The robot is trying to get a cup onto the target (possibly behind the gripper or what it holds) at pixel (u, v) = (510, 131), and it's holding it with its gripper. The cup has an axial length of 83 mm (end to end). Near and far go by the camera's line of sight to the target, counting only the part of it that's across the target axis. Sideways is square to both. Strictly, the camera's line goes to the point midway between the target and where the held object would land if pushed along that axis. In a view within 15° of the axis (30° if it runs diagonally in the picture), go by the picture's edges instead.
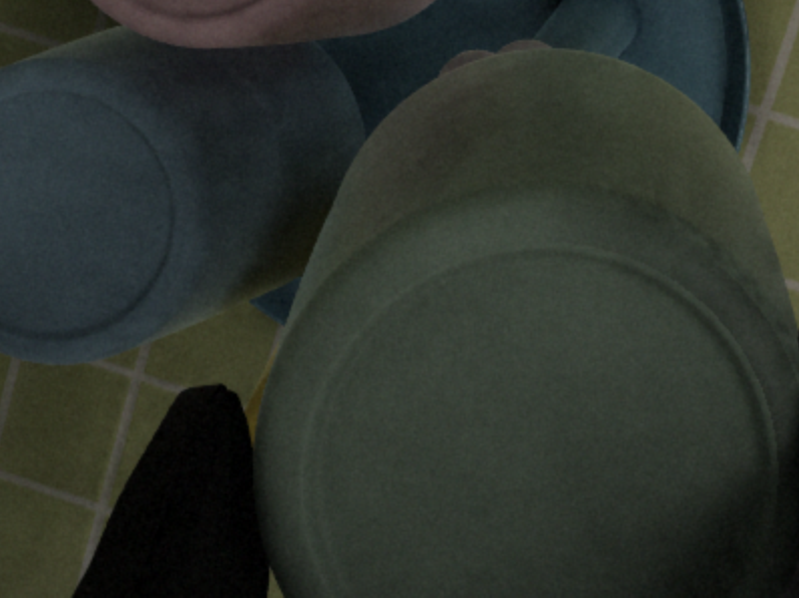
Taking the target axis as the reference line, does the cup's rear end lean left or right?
right
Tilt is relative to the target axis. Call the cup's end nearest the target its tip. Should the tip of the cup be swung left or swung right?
It should be swung right.
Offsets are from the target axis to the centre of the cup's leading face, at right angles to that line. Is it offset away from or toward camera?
Away
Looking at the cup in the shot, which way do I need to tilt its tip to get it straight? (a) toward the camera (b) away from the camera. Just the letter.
a
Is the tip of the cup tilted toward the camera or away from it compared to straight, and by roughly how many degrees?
Away from the camera, 8°
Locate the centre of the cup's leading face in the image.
[549, 271]
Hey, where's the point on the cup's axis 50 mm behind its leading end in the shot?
[542, 370]
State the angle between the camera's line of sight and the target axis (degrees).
16°
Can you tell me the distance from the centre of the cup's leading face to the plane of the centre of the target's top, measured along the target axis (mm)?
12 mm
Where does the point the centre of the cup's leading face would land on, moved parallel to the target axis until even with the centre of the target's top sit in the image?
[557, 249]
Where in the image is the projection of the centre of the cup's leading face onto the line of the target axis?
[499, 146]
